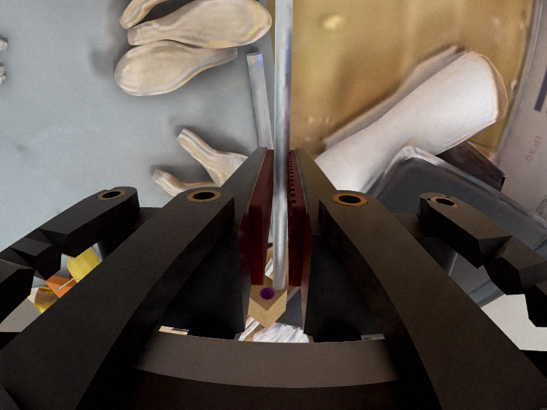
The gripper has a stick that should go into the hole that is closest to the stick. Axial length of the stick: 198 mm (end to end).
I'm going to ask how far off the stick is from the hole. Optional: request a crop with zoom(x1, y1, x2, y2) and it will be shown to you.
zoom(240, 230, 340, 330)
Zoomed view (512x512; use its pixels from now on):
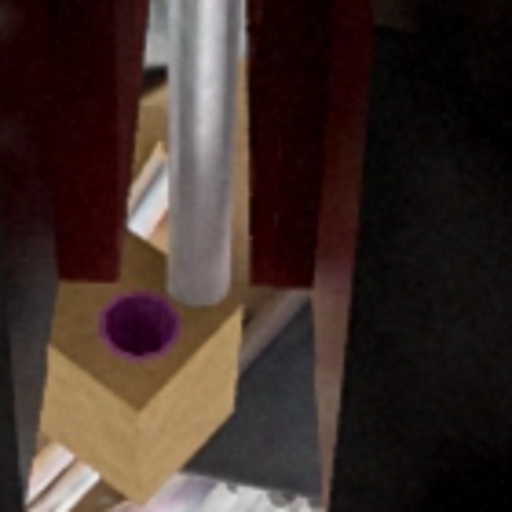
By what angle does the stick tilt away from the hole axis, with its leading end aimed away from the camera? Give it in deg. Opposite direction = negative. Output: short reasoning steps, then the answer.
If it were straight, the stick would be seen about 31° from end-on
It's seen about 46° from end-on
Its tail end leans 46 - 31 = 15° away from the camera, so its leading end points towards the camera
Final answer: -15
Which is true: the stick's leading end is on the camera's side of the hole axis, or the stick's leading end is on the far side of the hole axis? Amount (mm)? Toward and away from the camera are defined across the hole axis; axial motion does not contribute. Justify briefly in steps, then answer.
Leading end at (198, 286), hole at (139, 325)
Gap along the axis ≈ 6.7 mm
Pushed straight in, it lands at (196, 315)
Its miss has a component of 10.6 px away from the camera
Scale that way ≈ 7.4 px/mm
Offset = 10.6 / 7.4 = 1.4 mm
Final answer: Far side, 1.4 mm
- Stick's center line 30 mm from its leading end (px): (203, 69)
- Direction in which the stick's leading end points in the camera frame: [-0.01, 0.89, 0.45]
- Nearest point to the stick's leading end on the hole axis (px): (138, 296)
